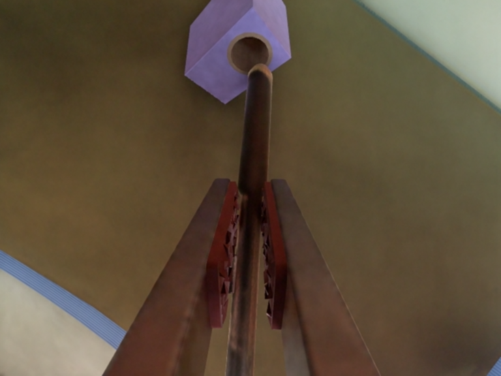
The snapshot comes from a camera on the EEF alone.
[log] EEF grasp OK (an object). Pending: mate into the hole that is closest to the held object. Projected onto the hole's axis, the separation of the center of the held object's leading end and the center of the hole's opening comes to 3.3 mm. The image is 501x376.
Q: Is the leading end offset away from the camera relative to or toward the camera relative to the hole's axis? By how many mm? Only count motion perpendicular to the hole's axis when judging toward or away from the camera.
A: away, 5.3 mm
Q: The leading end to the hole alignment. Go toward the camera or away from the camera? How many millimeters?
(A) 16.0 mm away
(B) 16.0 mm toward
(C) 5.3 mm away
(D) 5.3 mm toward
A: D
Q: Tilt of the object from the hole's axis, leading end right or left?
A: right
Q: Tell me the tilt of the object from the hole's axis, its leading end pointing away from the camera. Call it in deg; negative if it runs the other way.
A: 0
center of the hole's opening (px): (249, 55)
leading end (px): (260, 70)
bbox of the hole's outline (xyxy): [230, 36, 268, 72]
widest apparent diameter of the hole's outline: 38 px
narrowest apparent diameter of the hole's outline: 35 px
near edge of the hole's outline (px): (248, 36)
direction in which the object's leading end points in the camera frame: [0.07, -0.94, 0.32]
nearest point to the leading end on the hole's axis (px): (249, 61)
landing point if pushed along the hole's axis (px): (260, 65)
